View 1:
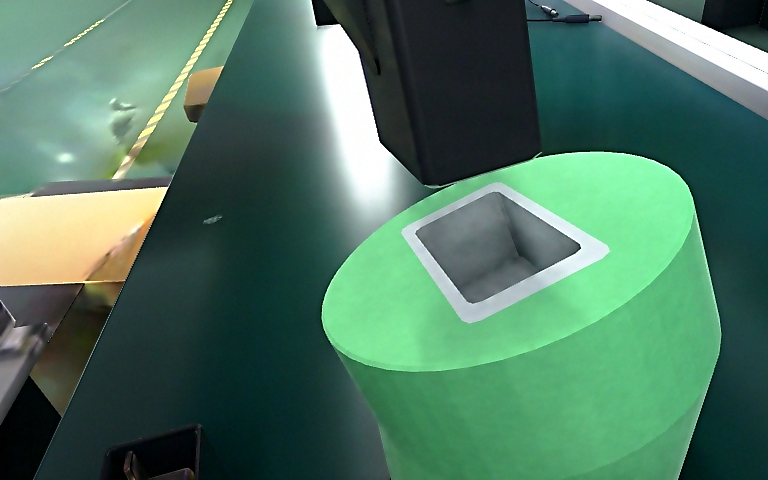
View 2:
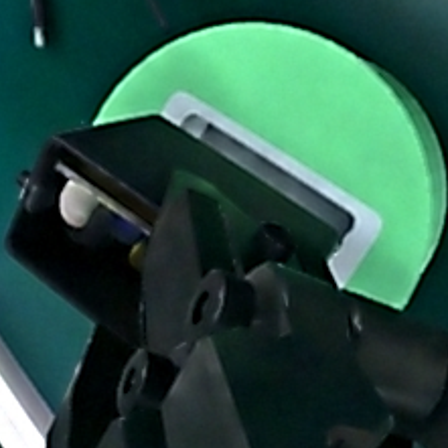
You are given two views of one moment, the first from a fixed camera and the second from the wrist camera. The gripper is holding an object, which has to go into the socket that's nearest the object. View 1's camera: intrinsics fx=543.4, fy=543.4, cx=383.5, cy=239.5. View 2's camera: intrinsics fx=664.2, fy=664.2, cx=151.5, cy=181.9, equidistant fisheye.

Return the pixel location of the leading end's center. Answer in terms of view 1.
x=449, y=150
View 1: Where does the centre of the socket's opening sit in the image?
x=485, y=238
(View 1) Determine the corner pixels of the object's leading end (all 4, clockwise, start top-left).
x=378, y=145, x=466, y=120, x=548, y=158, x=426, y=194
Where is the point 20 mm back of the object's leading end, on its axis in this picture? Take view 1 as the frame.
x=434, y=67
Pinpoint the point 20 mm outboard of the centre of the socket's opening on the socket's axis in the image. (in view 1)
x=458, y=170
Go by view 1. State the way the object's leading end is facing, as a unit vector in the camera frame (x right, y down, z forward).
[0.23, 0.89, 0.40]
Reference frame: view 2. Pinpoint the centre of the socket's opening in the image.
x=243, y=209
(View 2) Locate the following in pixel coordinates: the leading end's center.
x=219, y=218
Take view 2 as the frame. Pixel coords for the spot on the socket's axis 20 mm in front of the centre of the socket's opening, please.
x=225, y=215
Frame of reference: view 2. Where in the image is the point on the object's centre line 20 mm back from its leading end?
x=181, y=242
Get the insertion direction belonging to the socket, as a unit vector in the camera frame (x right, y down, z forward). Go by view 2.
[0.35, -0.04, 0.94]
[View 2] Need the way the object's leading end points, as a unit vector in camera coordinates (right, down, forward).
[0.45, -0.18, 0.87]
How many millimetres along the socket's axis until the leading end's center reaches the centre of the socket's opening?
25.5 mm
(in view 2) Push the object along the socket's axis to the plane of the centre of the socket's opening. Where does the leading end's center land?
x=244, y=209
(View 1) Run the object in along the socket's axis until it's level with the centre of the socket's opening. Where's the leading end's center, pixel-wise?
x=485, y=238
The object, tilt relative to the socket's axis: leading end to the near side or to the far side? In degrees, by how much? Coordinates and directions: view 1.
1° to the near side
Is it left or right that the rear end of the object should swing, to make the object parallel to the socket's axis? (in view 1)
left
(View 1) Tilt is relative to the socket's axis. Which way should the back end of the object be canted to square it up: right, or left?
It should be canted left.
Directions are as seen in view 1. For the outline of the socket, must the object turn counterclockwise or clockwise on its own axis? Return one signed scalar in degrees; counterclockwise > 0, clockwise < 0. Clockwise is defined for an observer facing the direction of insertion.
0
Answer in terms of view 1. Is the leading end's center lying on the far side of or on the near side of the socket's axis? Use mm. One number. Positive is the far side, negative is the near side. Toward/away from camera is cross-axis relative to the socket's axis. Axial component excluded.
0.1
